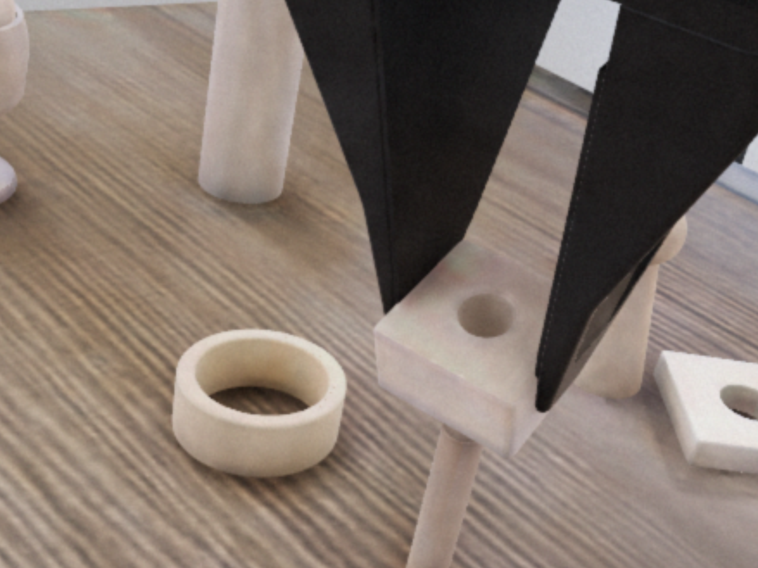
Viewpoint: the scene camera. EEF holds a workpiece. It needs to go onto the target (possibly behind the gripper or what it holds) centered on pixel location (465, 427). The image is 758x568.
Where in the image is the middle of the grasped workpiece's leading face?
[484, 371]
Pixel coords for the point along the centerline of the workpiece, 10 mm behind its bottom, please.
[484, 336]
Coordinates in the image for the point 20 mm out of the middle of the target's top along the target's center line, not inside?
[488, 340]
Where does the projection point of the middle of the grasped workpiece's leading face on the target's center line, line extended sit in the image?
[478, 379]
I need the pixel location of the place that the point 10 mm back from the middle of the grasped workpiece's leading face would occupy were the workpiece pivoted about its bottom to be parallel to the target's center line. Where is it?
[495, 326]
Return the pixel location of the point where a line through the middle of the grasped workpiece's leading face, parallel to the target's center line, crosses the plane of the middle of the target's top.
[471, 419]
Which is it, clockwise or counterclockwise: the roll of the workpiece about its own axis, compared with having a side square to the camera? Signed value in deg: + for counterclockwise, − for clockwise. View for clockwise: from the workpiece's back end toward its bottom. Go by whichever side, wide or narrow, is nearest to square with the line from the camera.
-33
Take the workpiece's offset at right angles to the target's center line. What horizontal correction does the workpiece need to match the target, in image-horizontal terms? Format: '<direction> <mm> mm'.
left 0.7 mm
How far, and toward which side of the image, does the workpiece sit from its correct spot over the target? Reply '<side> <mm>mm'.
right 0.7mm
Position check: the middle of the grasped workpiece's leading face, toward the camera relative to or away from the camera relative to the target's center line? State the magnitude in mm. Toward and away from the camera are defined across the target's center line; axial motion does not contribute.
3.2 mm away
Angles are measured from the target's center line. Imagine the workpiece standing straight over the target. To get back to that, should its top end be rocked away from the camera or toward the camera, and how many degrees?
Away from the camera, 19 degrees.
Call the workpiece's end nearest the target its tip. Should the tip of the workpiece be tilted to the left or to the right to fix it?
The tip should be tilted to the left.
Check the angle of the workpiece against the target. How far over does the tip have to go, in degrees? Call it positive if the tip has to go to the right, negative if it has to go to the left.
-9°
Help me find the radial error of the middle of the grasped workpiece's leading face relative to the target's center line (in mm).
3.2
